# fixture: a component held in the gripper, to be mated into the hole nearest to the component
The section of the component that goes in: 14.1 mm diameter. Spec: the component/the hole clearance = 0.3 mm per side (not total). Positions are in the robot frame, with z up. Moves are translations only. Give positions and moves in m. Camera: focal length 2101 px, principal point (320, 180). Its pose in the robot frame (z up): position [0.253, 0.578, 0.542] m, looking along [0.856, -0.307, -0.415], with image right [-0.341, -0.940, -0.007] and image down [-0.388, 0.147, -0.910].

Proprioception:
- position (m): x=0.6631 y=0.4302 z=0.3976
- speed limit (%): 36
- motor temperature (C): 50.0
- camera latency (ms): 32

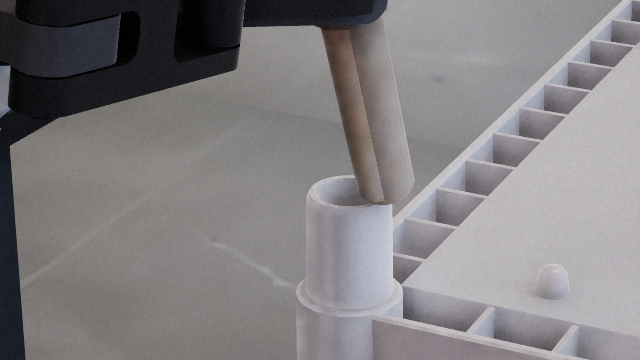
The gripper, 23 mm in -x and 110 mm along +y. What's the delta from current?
x=-0.0230 y=0.1100 z=0.0000
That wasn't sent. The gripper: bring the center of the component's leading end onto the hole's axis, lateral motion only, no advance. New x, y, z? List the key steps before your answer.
Now at x=0.6631 y=0.4302 z=0.3976
Move by x=0.0085 y=0.0061 z=0.0000
x: 0.6631 + 0.0085 = 0.6716
y: 0.4302 + 0.0061 = 0.4363
z: 0.3976 + 0.0000 = 0.3976
Answer: x=0.6716 y=0.4363 z=0.3976
